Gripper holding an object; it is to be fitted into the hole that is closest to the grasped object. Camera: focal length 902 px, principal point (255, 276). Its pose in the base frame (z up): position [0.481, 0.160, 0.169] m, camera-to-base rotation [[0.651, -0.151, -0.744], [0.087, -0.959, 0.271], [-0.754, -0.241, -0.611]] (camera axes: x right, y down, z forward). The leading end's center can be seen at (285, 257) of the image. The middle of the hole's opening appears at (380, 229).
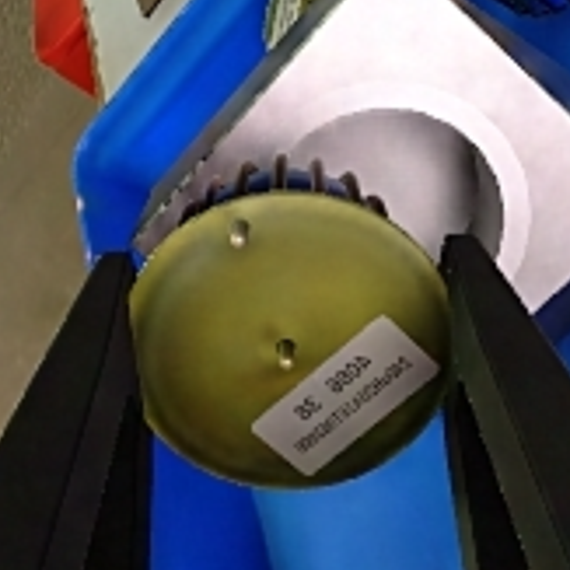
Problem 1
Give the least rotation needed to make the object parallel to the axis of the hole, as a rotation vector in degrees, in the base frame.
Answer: [-1, 0, 1]

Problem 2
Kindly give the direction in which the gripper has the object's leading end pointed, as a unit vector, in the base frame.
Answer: [-0.61, 0.64, -0.47]

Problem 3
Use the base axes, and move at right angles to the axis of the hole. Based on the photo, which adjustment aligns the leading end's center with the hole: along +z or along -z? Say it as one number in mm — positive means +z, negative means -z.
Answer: -9

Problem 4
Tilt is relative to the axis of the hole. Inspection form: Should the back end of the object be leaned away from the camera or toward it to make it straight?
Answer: The back end should be leaned 2° toward the camera.

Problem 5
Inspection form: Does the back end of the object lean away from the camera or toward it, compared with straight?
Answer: The back end leans 2° away from the camera.

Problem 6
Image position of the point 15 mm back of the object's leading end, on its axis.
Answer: (286, 306)

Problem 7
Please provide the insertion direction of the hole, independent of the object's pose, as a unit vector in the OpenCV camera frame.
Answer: [0.02, -0.38, 0.92]

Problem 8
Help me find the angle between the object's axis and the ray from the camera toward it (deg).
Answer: 23 degrees

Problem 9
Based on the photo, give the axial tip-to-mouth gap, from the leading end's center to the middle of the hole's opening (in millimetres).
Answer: 8 mm

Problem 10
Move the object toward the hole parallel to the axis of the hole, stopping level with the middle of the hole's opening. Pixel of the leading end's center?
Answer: (284, 236)

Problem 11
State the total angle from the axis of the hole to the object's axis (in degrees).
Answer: 2 degrees

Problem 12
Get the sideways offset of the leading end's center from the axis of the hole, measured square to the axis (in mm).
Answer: 14 mm
